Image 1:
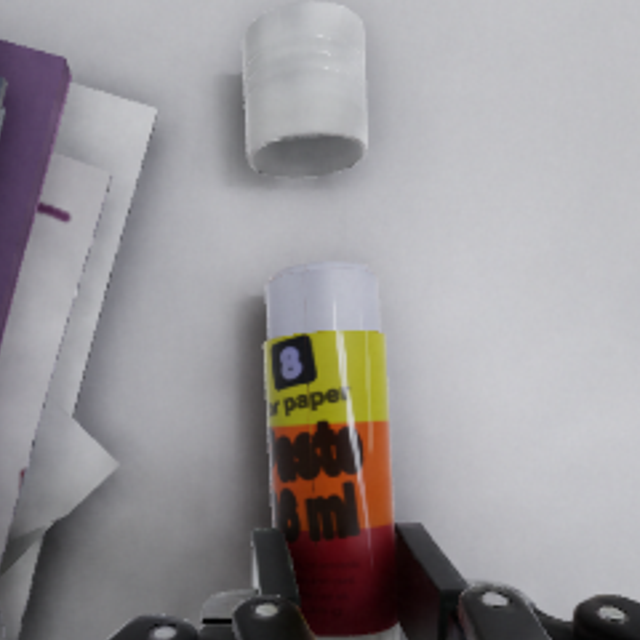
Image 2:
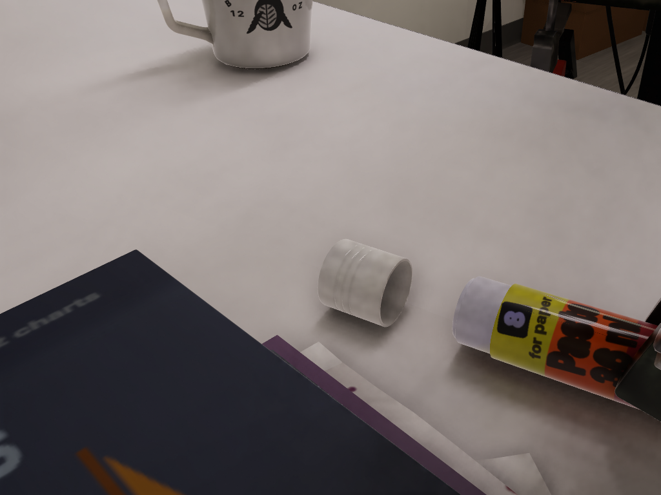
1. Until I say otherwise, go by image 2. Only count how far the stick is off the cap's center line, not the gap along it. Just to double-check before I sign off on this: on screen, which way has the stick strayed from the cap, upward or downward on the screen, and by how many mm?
Upward, 3.1 mm
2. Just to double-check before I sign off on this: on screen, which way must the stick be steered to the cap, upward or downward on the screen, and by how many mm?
Downward, 3.1 mm
